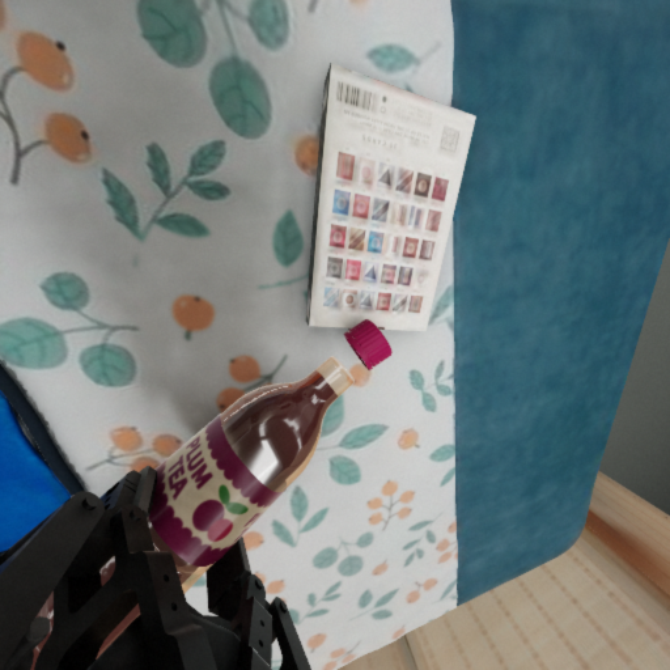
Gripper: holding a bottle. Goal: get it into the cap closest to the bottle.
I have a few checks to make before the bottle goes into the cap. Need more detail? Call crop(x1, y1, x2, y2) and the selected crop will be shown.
crop(240, 300, 390, 450)
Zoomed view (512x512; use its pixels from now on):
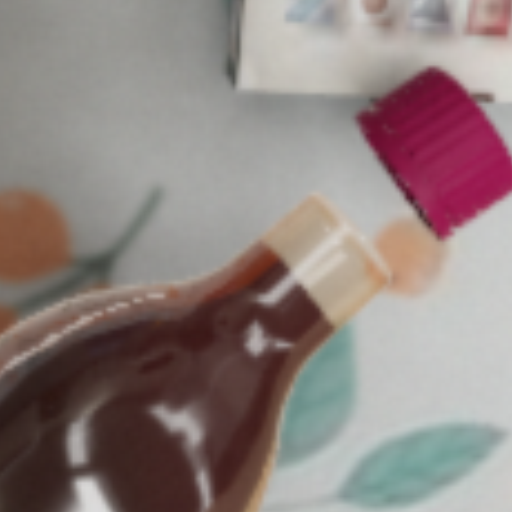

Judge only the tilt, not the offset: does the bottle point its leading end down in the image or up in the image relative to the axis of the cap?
up

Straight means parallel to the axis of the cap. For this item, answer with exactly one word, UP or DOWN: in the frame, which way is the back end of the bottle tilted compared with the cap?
DOWN

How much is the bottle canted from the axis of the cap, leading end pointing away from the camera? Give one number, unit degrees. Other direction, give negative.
12.6
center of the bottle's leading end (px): (351, 236)
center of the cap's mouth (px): (397, 178)
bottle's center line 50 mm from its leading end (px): (170, 404)
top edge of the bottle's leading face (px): (311, 192)
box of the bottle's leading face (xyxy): [311, 191, 393, 280]
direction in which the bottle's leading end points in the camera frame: [0.73, -0.63, 0.25]
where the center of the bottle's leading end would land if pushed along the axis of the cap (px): (406, 196)
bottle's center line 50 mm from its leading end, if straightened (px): (160, 372)
